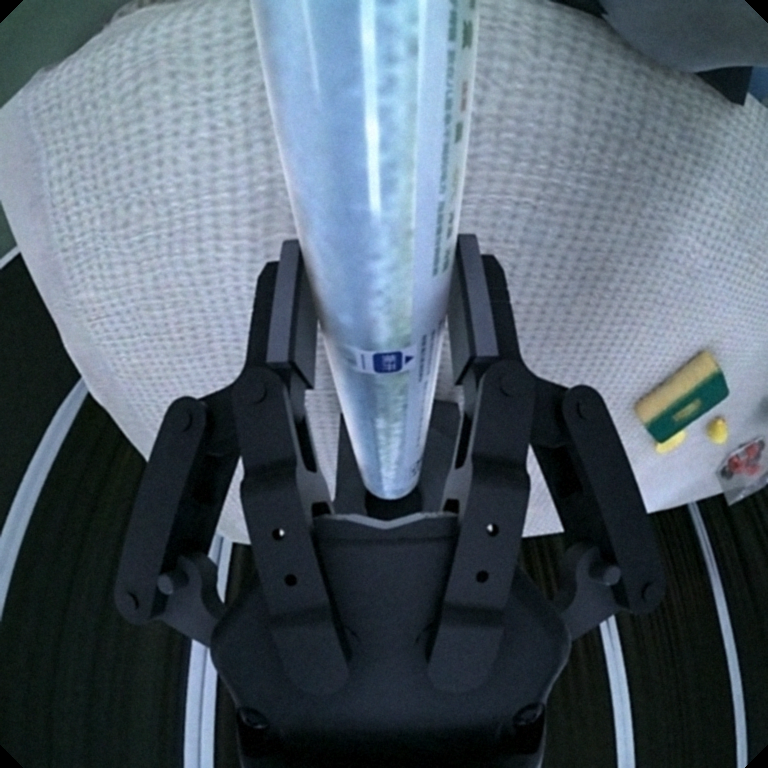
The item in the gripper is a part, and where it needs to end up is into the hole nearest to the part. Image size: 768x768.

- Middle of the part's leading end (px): (390, 471)
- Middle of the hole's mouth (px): (394, 499)
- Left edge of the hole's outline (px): (363, 499)
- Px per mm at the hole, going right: 1.5
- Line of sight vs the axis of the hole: 5°
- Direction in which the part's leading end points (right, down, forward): [0.03, 0.53, 0.85]
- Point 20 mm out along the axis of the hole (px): (394, 497)
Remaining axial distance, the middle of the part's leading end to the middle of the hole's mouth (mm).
Hard to tell when looking along the axis: about 0 to 11 mm. A side view would settle it.
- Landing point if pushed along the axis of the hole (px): (390, 473)
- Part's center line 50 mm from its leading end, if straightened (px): (391, 456)
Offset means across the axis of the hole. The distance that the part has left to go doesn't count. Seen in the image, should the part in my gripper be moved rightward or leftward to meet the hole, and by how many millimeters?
Rightward, 2 mm
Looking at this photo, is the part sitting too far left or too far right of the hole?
It's sitting too far left.
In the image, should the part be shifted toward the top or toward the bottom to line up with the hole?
Toward the bottom
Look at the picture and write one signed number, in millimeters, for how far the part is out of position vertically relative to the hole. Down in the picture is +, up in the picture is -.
-18 mm
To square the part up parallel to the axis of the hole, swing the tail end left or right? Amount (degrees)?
Right, 2°
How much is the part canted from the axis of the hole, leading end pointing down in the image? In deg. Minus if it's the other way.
9
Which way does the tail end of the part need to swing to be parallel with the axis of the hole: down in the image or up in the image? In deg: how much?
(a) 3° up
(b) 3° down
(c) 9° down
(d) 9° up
c
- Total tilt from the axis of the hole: 9°
